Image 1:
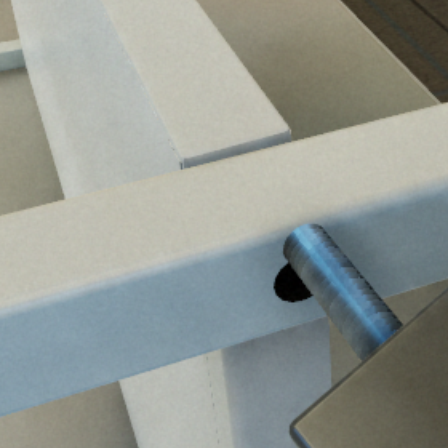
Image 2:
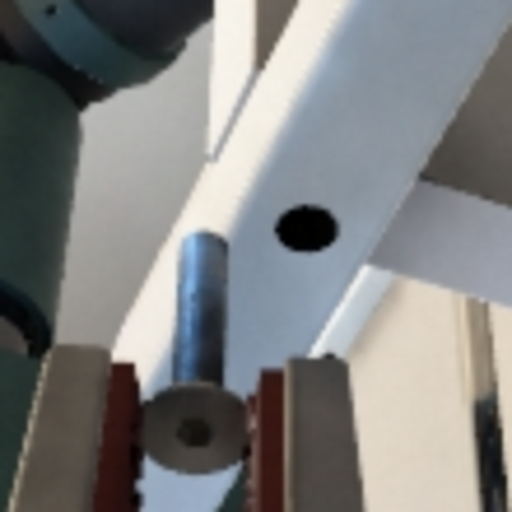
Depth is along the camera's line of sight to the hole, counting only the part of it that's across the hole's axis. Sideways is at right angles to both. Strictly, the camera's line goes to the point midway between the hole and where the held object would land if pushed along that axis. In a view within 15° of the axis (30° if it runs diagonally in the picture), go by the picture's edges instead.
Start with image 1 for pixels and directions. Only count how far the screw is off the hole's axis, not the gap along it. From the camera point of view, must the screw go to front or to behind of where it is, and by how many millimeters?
To behind, 10.1 mm
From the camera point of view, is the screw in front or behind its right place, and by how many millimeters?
In front, 10.1 mm
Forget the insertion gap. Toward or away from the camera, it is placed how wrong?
Too much toward the camera
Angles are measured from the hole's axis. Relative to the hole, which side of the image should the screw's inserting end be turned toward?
Right
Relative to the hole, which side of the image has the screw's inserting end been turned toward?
Left
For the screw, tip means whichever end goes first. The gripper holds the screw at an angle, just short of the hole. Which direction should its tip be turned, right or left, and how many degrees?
Right, 4 degrees
